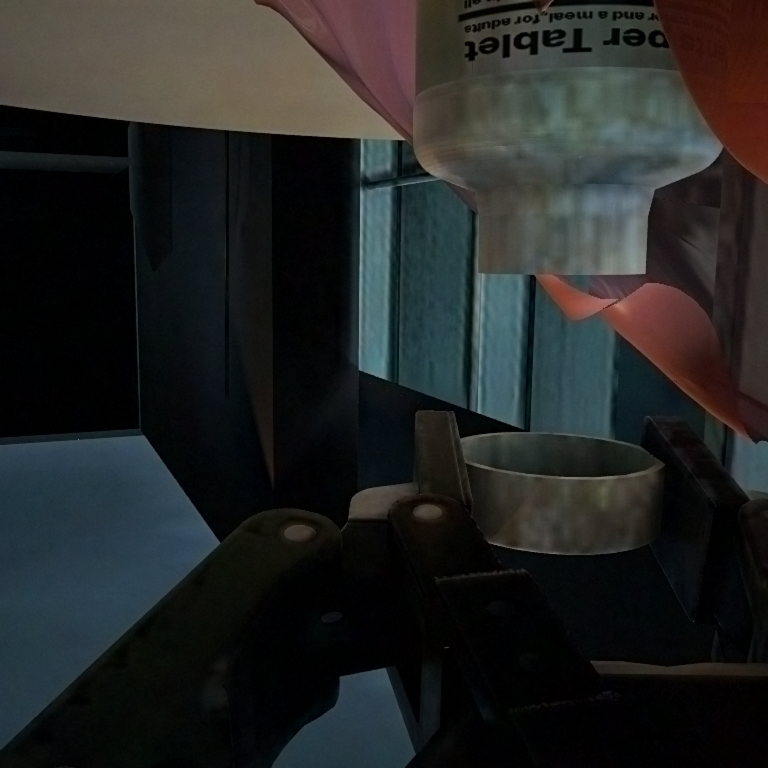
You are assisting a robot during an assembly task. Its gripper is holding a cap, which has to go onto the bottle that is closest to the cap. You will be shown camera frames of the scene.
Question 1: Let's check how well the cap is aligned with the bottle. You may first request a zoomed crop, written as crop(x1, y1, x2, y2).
crop(360, 210, 750, 600)
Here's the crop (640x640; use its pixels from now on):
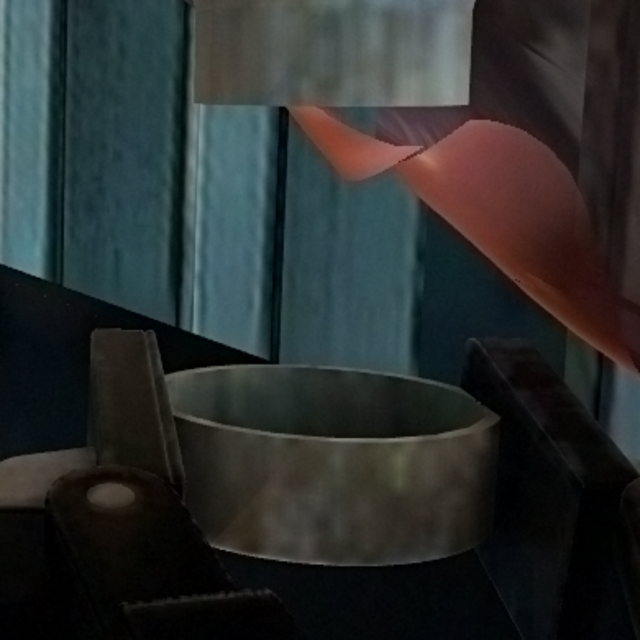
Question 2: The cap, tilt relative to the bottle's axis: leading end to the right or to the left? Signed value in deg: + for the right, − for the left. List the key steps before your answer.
Leading end at [317, 398]
10 mm back along its center line: [313, 485]
If it were straight, that would be at [315, 485]
The difference has a component of 1.8 px to the left
At about 9.04 px/mm, that's 1.8 / 9.04 = 0.2 mm
Its tail end leans asin(0.2 / 10) = 1° that way, so its leading end points to the right
Answer: +1
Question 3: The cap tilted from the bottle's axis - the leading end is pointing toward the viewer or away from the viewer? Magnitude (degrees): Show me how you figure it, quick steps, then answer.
Leading end at [317, 398]
10 mm back along its center line: [313, 485]
If it were straight, that would be at [315, 485]
The difference has a component of 0.2 px toward the viewer
At about 2.46 px/mm, that's 0.2 / 2.46 = 0.1 mm
Its tail end leans asin(0.1 / 10) = 1° that way, so its leading end points away from the viewer
Answer: 1° away
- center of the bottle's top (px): [328, 103]
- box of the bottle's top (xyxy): [195, 101, 467, 106]
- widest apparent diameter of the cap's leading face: 360 px
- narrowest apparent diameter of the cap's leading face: 74 px
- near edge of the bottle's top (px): [329, 106]
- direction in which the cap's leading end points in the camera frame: [0.02, -0.99, -0.14]
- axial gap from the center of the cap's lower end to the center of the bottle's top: 32.5 mm
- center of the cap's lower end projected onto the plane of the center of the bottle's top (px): [326, 105]
